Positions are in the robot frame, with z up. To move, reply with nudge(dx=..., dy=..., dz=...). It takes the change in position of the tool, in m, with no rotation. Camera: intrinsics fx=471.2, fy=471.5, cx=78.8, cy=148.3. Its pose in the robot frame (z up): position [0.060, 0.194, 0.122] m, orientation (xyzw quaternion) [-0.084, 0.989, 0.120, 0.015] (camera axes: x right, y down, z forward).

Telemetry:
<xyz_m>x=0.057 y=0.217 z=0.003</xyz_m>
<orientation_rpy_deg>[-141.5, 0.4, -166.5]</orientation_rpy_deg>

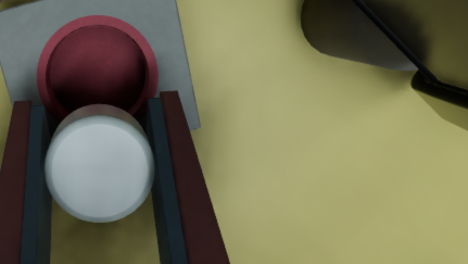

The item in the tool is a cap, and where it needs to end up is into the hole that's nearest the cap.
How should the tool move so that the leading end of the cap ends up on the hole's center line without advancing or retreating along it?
nudge(dx=0.004, dy=-0.018, dz=0.000)
